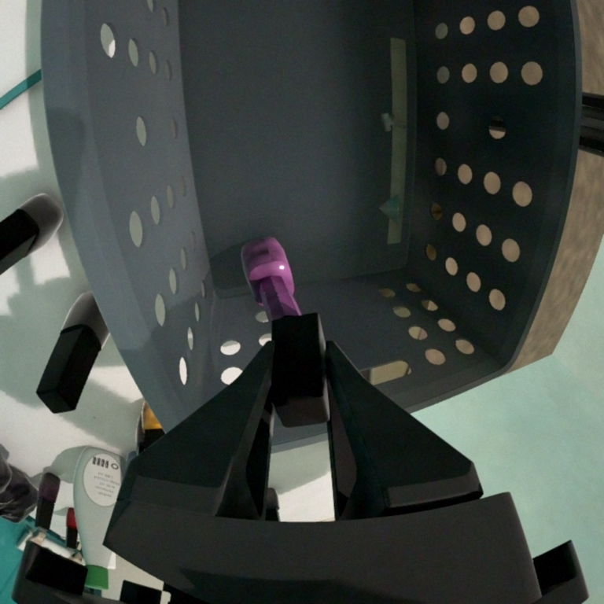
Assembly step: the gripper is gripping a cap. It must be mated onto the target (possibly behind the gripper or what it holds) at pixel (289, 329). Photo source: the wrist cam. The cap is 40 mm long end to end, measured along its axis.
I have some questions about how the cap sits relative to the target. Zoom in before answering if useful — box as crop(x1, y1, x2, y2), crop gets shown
crop(240, 250, 420, 430)
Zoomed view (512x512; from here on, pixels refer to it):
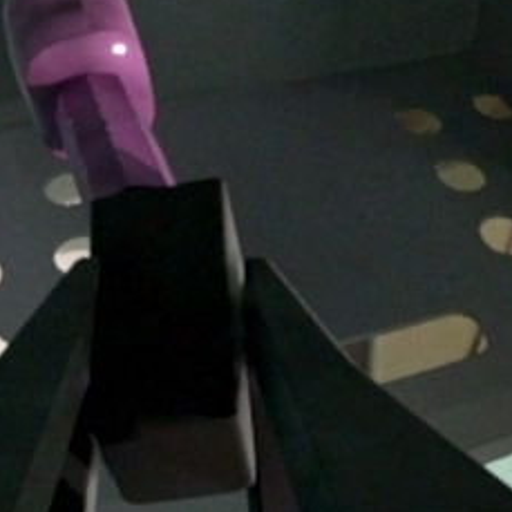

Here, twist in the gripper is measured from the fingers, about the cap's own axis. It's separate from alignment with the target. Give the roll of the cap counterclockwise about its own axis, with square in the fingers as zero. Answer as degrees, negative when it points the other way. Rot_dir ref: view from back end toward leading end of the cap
12

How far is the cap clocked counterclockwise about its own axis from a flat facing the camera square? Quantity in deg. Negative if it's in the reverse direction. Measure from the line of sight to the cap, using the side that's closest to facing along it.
11

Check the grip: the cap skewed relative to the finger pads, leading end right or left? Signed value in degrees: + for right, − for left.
-1

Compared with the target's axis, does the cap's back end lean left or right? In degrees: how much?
14 deg left

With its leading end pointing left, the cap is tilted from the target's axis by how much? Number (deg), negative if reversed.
-14

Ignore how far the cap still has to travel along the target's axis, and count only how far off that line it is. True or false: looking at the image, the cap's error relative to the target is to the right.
True

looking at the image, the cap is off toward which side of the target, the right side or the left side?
the right side
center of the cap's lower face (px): [168, 240]
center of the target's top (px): [140, 224]
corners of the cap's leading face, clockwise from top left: [86, 199], [223, 175], [244, 276], [119, 297]
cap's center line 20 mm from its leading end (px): [171, 339]
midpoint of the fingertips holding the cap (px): [171, 291]
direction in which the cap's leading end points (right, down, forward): [-0.02, -0.56, 0.83]
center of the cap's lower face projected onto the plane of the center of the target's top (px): [160, 220]
